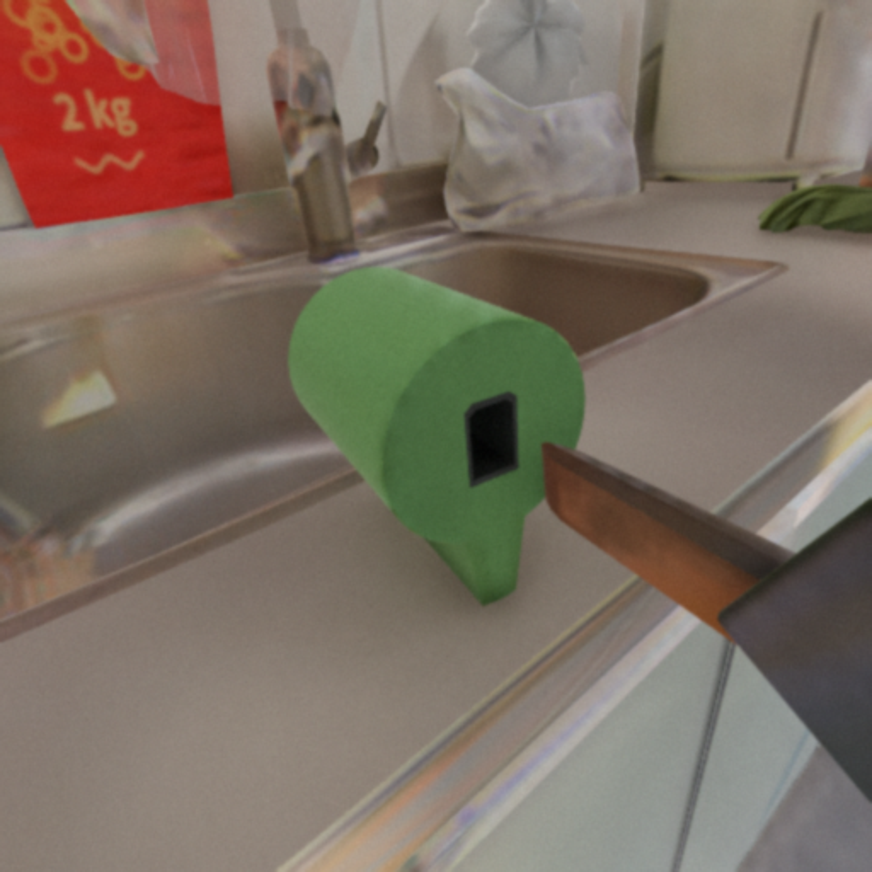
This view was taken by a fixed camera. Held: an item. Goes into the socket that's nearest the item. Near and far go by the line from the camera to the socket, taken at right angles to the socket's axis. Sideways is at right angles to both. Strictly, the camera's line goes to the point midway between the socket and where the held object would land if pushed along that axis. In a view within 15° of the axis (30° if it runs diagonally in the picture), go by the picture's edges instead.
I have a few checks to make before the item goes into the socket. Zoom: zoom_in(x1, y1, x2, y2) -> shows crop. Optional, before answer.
zoom_in(360, 250, 730, 620)
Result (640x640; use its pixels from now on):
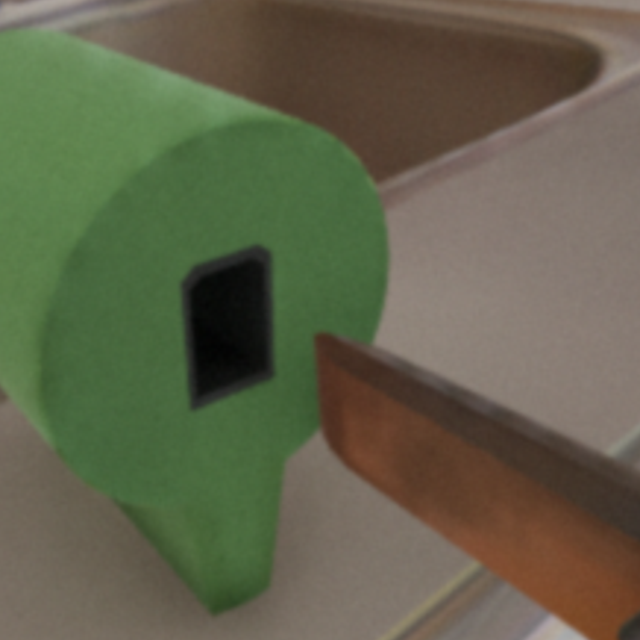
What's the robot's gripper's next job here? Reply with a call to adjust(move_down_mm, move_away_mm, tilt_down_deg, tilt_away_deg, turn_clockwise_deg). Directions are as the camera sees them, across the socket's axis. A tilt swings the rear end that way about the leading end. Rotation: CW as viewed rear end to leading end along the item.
adjust(0.9, 2.7, 3, 5, 0)
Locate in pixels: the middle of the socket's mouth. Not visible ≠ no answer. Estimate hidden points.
[230, 327]
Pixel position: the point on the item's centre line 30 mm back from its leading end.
[548, 513]
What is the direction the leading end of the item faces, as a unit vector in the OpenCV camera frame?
[-0.46, -0.31, 0.83]
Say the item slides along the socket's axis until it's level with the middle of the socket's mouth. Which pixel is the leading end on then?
[220, 312]
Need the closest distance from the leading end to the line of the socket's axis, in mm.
2.9 mm
